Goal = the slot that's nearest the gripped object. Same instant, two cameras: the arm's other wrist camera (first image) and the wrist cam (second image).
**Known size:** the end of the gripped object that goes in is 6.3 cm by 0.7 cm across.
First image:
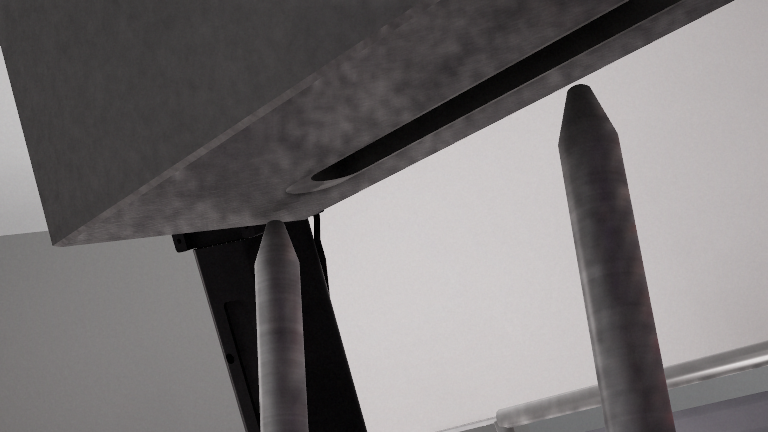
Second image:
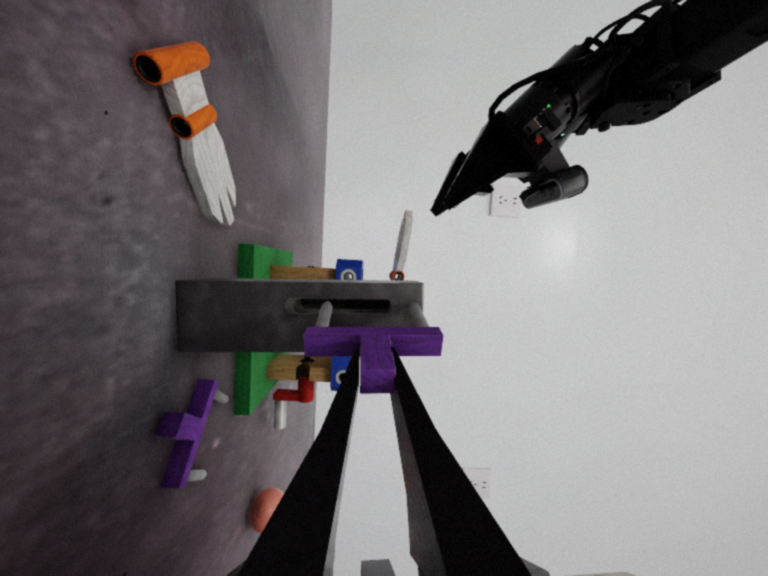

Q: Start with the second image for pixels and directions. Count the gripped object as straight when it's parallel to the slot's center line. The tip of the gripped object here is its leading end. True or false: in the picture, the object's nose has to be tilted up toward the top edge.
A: False
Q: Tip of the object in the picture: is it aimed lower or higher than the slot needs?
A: higher
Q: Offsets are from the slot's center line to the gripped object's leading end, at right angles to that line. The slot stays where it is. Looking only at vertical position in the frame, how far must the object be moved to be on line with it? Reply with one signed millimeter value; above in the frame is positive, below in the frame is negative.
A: -2 mm
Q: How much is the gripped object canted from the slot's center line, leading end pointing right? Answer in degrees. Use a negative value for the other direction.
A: -2
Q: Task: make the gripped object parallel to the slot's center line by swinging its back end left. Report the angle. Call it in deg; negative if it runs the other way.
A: +2
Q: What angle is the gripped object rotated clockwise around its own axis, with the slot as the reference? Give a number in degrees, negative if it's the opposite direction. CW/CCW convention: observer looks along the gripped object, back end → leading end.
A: +1
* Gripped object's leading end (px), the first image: (405, 164)
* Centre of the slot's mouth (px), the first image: (496, 86)
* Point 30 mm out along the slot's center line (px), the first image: (578, 316)
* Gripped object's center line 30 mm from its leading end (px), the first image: (427, 378)
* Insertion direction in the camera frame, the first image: [-0.31, -0.94, 0.16]
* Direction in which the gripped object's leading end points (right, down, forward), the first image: [-0.08, -0.94, 0.34]
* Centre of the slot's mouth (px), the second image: (342, 306)
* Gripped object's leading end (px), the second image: (370, 303)
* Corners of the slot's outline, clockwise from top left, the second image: (293, 298), (391, 299), (391, 313), (293, 312)
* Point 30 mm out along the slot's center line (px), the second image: (336, 313)
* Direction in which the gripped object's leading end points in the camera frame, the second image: [-0.08, -0.35, 0.94]
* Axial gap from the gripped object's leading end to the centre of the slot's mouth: 3 mm
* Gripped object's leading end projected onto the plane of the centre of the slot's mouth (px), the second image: (370, 302)
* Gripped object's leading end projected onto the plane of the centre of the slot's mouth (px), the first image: (398, 145)
